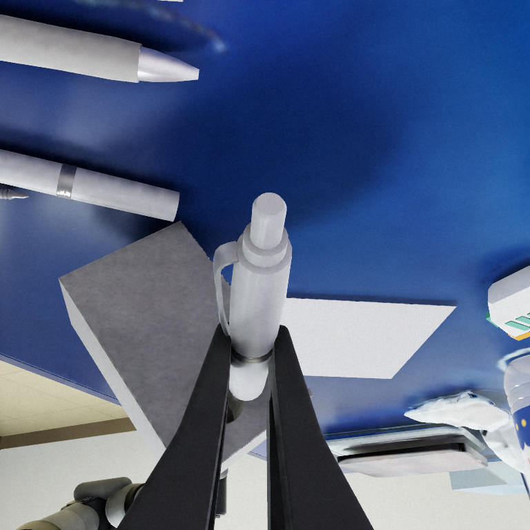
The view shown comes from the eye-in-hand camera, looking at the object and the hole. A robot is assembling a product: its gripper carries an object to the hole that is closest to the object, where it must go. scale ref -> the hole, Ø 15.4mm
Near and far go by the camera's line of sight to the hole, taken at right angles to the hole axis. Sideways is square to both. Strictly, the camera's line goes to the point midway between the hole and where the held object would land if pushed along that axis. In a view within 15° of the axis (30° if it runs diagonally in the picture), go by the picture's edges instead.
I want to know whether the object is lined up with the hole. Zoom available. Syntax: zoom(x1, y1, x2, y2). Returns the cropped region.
zoom(150, 330, 290, 470)
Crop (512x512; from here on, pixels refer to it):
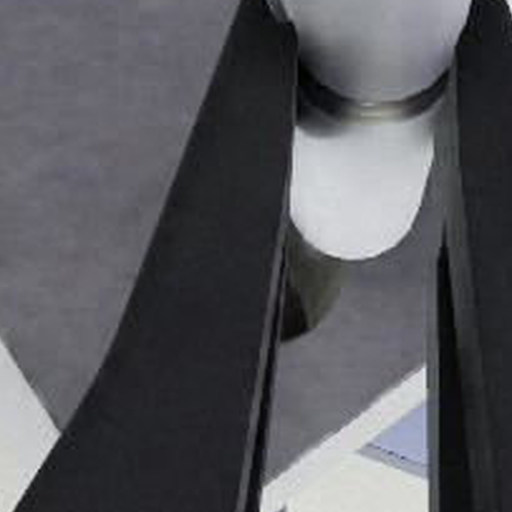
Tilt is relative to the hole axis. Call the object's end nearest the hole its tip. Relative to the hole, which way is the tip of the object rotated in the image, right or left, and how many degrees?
Right, 6 degrees
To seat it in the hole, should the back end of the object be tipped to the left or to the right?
right
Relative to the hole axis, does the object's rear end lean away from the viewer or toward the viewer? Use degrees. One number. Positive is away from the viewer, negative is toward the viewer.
-6
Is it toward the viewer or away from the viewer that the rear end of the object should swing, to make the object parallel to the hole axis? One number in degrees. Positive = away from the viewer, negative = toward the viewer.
6
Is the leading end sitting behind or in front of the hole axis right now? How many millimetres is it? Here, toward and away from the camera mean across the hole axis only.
2.1 mm behind
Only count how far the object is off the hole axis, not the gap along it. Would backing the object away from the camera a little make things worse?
Yes
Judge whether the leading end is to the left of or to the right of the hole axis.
Right
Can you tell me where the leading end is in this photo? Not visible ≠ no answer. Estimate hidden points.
(353, 192)
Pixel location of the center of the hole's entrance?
(265, 261)
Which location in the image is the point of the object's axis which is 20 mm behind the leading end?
(361, 120)
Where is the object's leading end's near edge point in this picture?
(324, 253)
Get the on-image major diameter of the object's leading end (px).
134
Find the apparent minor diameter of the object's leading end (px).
130
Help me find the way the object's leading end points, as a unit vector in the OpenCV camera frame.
[-0.06, 0.47, 0.88]
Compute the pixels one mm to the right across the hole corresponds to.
10.7
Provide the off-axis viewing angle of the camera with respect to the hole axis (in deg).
18
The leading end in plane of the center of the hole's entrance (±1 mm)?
No
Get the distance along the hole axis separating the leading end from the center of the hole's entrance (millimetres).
20.8
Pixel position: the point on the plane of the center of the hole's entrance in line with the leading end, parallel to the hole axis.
(316, 262)
